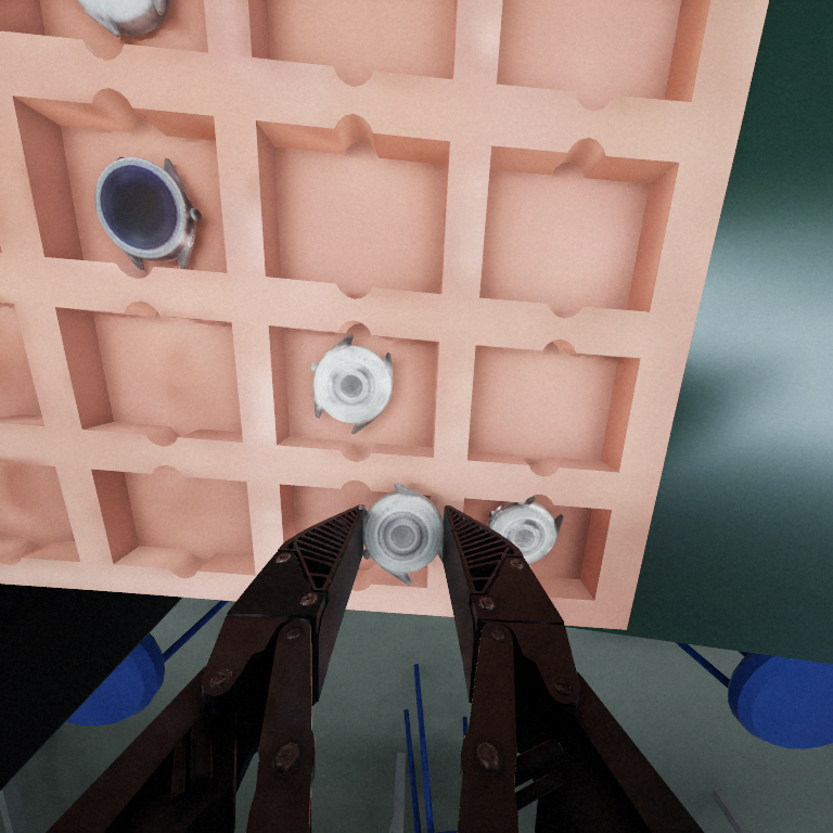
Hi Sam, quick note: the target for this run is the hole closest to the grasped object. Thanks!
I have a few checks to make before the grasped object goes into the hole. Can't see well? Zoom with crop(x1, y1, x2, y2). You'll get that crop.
crop(190, 260, 630, 700)
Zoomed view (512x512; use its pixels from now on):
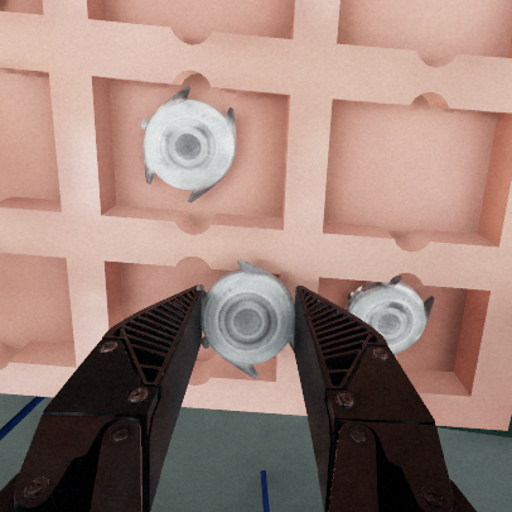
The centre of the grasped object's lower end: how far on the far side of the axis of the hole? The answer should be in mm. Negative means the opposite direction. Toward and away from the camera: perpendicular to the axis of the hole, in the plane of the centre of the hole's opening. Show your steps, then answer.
Leading end at (248, 311), hole at (194, 323)
Gap along the axis ≈ 8.0 mm
Pushed straight in, it lands at (249, 301)
Its miss has a component of 32.0 px closer to the camera
Scale that way ≈ 1.81 px/mm
Offset = 32.0 / 1.81 = 17.7 mm
So: -17.7
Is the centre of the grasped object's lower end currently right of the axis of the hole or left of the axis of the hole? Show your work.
Leading end at (248, 311), hole at (194, 323)
Gap along the axis ≈ 8.0 mm
Pushed straight in, it lands at (249, 301)
Its miss has a component of 49.7 px right
Scale that way ≈ 2.05 px/mm
Offset = 49.7 / 2.05 = 24.2 mm
So: Right
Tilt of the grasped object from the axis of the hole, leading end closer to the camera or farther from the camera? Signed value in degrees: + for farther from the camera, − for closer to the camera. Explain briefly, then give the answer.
If it were straight, the grasped object would be seen about 35° from end-on
It's seen about 24° from end-on
Its rear end leans 35 - 24 = 11° closer to the camera, so its leading end points farther from the camera
So: 11
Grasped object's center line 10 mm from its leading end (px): (247, 321)
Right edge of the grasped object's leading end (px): (293, 320)
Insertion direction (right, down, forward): [0.00, -0.23, 0.97]
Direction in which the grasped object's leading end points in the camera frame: [0.00, -0.05, 1.00]
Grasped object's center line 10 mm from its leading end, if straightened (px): (247, 325)
